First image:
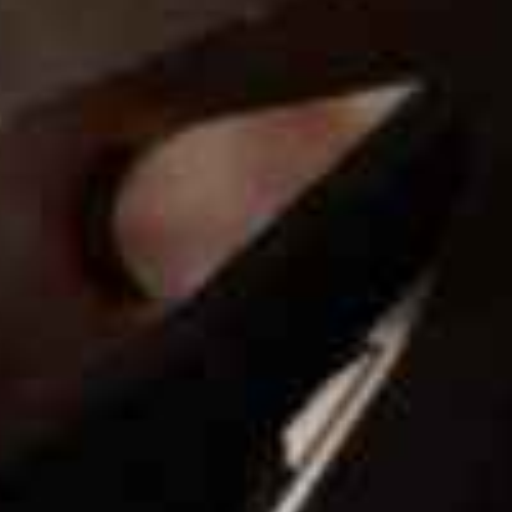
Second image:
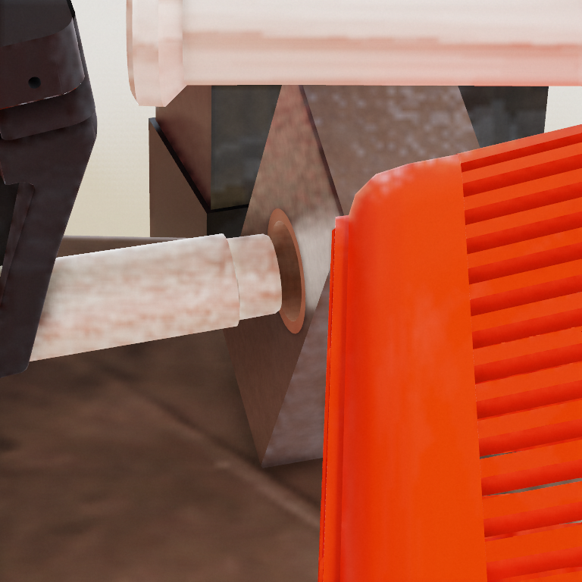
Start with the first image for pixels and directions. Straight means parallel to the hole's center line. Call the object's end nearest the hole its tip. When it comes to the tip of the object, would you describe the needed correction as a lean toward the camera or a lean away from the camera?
Away
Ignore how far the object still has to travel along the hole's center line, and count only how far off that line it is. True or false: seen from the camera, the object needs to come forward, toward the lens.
True
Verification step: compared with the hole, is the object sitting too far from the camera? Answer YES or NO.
YES
